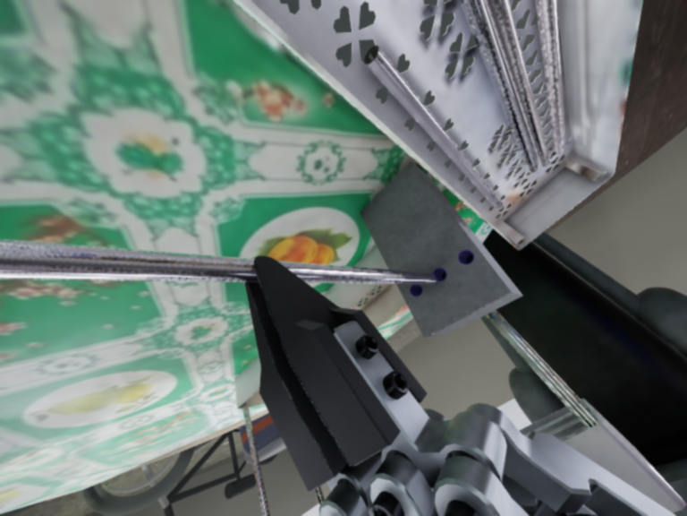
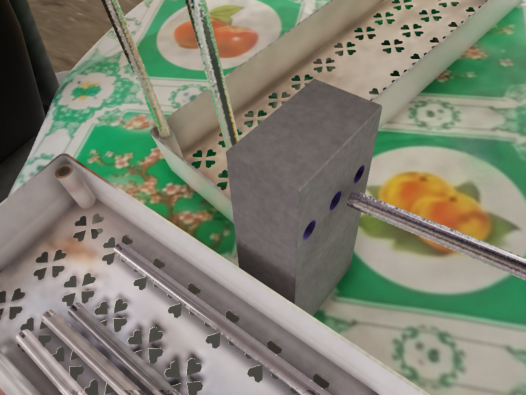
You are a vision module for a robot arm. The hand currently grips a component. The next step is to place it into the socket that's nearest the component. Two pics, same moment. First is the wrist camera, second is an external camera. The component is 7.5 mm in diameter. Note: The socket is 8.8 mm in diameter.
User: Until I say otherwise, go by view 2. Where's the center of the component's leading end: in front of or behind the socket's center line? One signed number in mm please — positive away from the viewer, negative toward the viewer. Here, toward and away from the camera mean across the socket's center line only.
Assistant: 2.5
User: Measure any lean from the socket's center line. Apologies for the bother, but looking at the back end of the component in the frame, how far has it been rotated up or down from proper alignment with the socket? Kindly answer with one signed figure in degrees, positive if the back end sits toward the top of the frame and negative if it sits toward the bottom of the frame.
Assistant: +5°
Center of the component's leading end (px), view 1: (431, 278)
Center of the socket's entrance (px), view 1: (439, 274)
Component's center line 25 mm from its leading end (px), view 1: (411, 277)
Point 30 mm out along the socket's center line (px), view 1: (417, 269)
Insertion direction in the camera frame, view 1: [0.69, 0.16, 0.71]
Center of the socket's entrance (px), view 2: (335, 200)
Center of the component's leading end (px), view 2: (351, 198)
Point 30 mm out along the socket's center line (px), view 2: (399, 233)
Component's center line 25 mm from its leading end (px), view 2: (406, 220)
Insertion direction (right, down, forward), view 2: [-0.79, -0.44, 0.43]
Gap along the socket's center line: 4.8 mm
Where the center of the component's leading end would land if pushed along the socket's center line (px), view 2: (341, 193)
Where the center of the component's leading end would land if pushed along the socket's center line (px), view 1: (434, 279)
